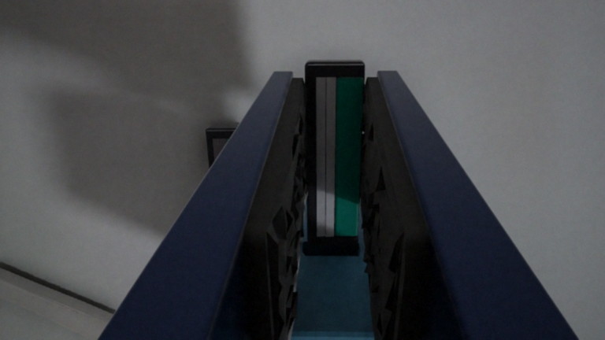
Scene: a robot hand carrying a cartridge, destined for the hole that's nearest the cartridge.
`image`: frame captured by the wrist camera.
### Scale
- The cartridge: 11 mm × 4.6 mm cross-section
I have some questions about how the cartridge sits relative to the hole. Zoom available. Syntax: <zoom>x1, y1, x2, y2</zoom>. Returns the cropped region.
<zoom>160, 40, 400, 280</zoom>
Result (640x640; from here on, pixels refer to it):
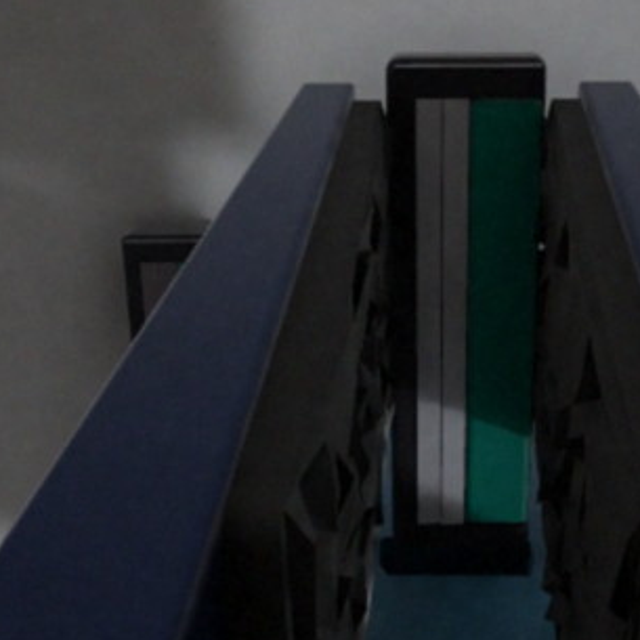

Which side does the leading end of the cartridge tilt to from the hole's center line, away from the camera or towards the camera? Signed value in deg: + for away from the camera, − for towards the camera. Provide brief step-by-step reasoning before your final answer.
If it were straight, the cartridge would be seen about 60° from end-on
It's seen about 58° from end-on
Its rear end leans 60 - 58 = 2° towards the camera, so its leading end points away from the camera
=> 2

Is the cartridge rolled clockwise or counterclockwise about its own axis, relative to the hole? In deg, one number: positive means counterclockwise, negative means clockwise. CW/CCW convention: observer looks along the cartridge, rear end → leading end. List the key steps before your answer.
Across its leading end, its midline runs from (392, 536) to (528, 539)
Matched to the hole, that would run from (392, 538) to (528, 537)
So it's rolled about 2° clockwise
=> -2

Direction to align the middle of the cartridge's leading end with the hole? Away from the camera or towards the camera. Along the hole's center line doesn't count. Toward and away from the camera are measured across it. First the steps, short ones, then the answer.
Leading end at (460, 538), hole at (455, 555)
Gap along the axis ≈ 0.3 mm
Pushed straight in, it lands at (460, 541)
Its miss has a component of 14.5 px away from the camera
Scale that way ≈ 6.33 px/mm
Offset = 14.5 / 6.33 = 2.3 mm
=> towards
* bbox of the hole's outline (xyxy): [377, 536, 533, 576]
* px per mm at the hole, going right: 12.6
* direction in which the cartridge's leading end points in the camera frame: [0.02, 0.92, 0.38]
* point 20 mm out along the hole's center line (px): (460, 317)
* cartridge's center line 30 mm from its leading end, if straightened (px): (467, 172)
